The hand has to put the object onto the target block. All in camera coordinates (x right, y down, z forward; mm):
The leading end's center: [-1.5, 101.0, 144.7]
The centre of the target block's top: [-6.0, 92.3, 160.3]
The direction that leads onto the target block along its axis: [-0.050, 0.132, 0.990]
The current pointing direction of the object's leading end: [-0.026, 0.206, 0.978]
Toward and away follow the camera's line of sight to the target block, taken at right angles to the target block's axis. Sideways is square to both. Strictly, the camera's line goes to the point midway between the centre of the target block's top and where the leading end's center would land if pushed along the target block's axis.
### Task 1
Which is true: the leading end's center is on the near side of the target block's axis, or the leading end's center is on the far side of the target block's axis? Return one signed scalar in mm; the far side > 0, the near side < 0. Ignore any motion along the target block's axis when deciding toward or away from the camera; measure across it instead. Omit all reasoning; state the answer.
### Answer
11
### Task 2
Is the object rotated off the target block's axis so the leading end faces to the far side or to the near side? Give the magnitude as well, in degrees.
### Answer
Far side, 4°
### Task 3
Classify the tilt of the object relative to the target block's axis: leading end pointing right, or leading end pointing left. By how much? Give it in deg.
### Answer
Right, 1°
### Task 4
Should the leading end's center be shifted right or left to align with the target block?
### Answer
Left
